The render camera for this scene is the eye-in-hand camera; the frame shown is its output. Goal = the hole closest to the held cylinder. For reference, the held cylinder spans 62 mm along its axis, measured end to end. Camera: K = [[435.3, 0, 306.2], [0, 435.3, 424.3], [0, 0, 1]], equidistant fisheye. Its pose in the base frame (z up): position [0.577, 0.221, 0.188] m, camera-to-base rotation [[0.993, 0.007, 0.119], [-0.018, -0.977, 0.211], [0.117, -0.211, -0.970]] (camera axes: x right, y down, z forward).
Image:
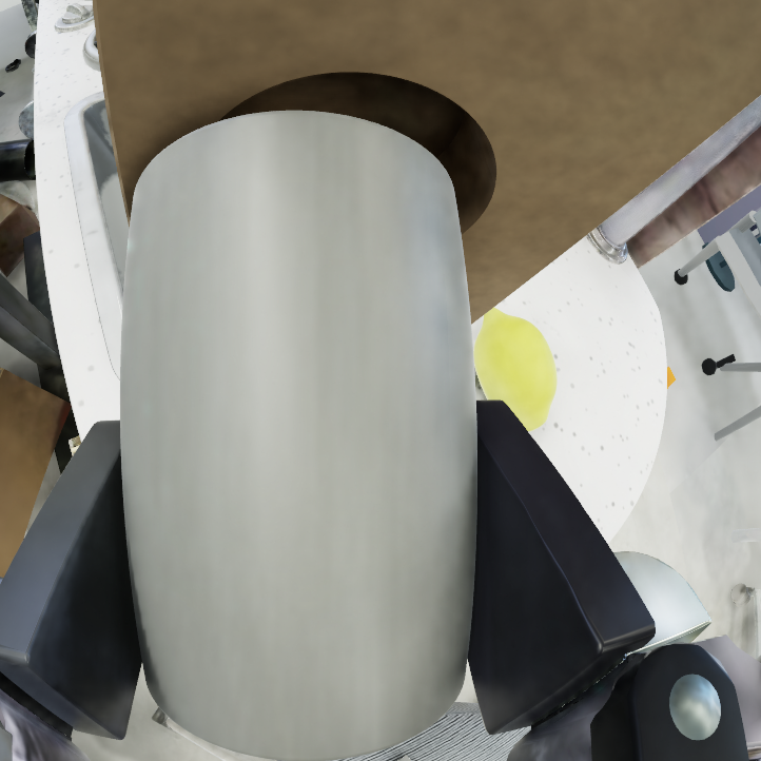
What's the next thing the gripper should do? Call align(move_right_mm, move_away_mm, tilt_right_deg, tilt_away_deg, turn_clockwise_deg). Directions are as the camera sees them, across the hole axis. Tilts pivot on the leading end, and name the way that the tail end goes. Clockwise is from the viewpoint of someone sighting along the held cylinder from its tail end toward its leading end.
align(7.3, 2.4, 0, -11, 0)
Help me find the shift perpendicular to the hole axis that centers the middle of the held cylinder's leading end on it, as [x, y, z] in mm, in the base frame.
[7.6, 0.0, -1.1]
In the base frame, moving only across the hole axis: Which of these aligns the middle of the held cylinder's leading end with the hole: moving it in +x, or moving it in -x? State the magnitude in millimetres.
7.6 mm +x
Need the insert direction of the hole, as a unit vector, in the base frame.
[0.00, 1.00, 0.00]
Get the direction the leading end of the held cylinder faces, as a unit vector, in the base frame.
[-0.03, 0.98, 0.19]
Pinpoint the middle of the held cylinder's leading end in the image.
(293, 205)
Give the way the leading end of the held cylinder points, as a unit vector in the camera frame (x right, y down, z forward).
[-0.03, -1.00, 0.02]
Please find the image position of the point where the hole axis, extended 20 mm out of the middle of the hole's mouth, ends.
(353, 315)
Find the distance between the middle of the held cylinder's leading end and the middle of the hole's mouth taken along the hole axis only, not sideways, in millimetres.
3.7
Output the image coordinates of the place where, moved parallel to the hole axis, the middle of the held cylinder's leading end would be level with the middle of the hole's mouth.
(293, 187)
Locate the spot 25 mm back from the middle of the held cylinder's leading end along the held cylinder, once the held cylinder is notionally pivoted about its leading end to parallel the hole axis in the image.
(294, 376)
